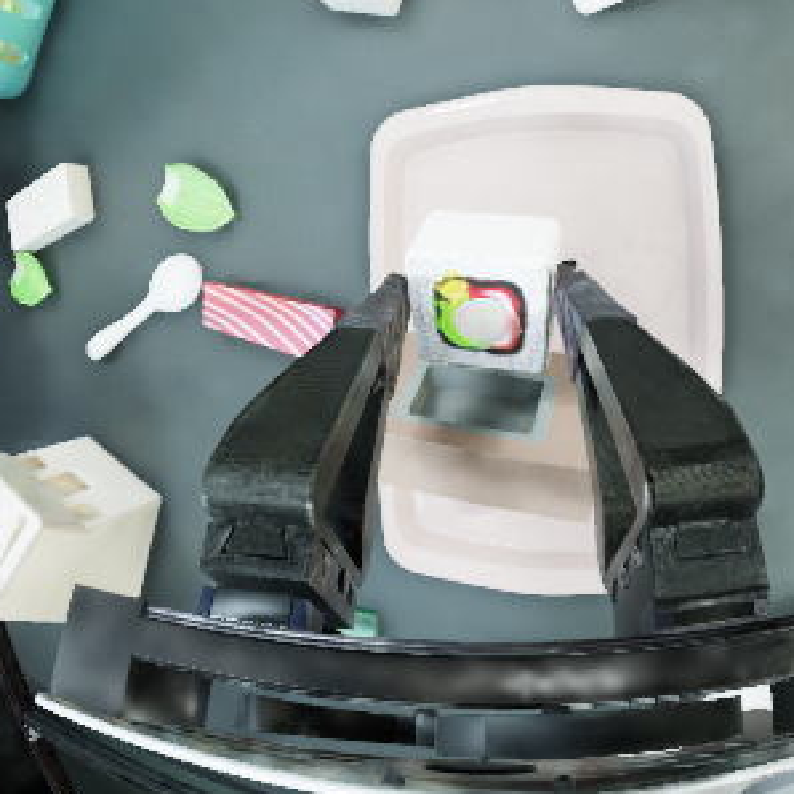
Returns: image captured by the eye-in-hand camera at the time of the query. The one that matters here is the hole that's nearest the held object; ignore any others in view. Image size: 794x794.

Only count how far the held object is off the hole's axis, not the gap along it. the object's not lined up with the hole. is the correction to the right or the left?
to the left
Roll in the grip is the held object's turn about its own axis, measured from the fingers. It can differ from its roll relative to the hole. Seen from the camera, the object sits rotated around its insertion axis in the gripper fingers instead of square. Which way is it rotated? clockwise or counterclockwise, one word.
clockwise
